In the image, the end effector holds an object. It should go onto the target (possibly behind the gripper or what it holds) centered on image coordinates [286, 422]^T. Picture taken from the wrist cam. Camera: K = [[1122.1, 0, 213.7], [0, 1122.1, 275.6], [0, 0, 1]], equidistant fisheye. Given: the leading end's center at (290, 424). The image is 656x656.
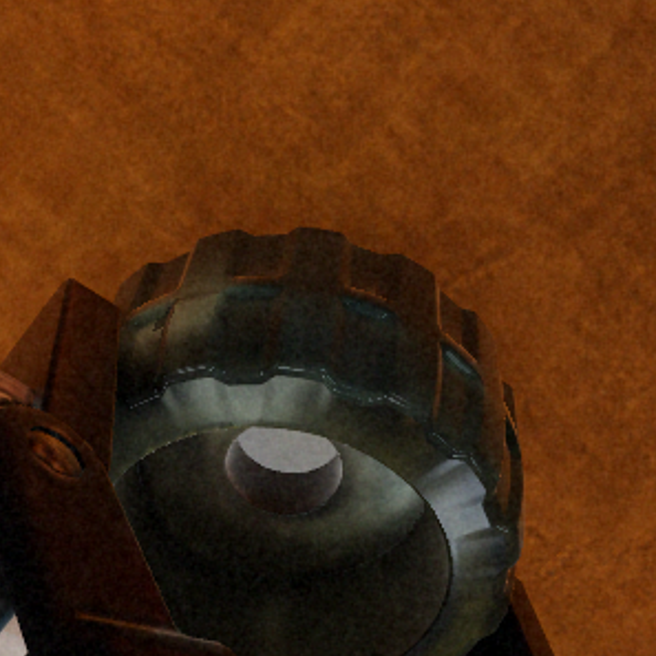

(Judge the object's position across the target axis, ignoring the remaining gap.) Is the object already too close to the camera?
Yes

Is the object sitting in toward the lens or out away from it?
in

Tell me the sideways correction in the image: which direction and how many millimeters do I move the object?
Left, 1 mm

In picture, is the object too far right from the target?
Yes

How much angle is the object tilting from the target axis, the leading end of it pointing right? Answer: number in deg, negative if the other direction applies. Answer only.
0

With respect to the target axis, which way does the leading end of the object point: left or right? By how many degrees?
0 degrees

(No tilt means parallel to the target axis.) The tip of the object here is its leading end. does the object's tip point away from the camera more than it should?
no

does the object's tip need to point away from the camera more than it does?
yes

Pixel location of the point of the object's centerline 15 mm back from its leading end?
(279, 494)

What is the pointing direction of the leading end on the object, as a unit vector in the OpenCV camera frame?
[0.14, -0.47, 0.87]

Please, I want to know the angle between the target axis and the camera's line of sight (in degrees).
28

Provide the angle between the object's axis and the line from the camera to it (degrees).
36

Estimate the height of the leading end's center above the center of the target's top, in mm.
6

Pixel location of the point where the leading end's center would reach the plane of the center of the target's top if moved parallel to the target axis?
(293, 405)

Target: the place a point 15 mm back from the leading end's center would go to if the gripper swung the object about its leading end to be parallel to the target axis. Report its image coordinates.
(282, 481)

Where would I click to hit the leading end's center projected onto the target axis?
(283, 441)
